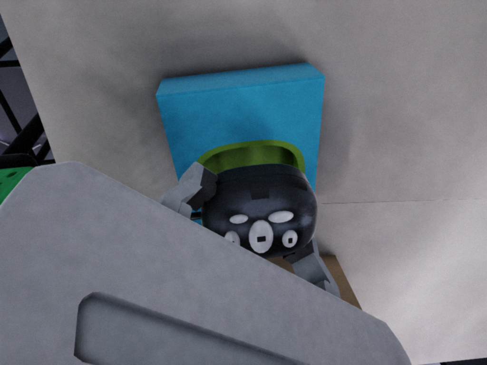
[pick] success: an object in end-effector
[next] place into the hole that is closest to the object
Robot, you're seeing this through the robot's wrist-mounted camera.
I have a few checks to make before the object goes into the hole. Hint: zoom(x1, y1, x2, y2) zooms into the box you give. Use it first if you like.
zoom(150, 90, 330, 270)
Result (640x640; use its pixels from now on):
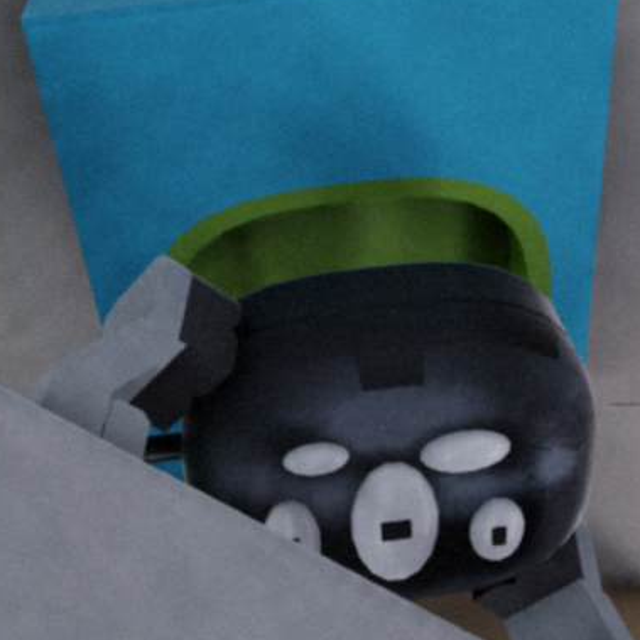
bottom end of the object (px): (375, 394)
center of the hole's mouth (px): (355, 331)
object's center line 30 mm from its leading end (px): (401, 513)
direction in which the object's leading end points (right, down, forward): [-0.10, -0.55, 0.83]
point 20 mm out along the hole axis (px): (370, 396)
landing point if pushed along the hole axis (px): (359, 326)
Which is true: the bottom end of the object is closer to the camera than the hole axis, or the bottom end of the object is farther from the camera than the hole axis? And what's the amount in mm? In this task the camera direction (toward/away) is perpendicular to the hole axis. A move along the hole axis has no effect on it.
closer, 0.9 mm
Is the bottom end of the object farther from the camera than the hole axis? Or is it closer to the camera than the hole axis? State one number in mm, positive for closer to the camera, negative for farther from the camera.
+0.9
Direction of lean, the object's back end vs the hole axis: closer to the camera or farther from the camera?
closer
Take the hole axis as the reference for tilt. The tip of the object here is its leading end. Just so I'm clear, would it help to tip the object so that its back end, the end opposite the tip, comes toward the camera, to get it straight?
No
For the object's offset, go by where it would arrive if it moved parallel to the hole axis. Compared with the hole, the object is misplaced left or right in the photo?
Right
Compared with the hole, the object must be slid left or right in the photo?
Left
